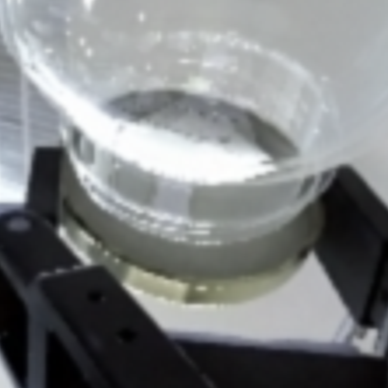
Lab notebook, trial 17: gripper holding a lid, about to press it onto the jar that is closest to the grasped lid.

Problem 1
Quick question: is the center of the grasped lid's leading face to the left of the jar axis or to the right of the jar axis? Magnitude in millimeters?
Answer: 0.7 mm right
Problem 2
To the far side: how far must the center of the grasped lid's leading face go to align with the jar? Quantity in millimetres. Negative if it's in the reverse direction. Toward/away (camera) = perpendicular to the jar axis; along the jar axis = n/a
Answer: 0.2
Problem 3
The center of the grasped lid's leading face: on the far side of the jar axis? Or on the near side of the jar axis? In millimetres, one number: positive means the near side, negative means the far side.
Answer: 0.2
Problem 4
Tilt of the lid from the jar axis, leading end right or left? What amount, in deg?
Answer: 4.2° right
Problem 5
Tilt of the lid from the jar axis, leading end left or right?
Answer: Right
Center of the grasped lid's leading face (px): (188, 171)
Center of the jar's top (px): (189, 152)
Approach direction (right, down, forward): [-0.01, -0.72, -0.70]
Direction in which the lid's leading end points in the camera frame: [0.07, -0.70, -0.71]
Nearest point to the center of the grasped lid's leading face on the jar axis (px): (186, 170)
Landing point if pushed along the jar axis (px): (192, 153)
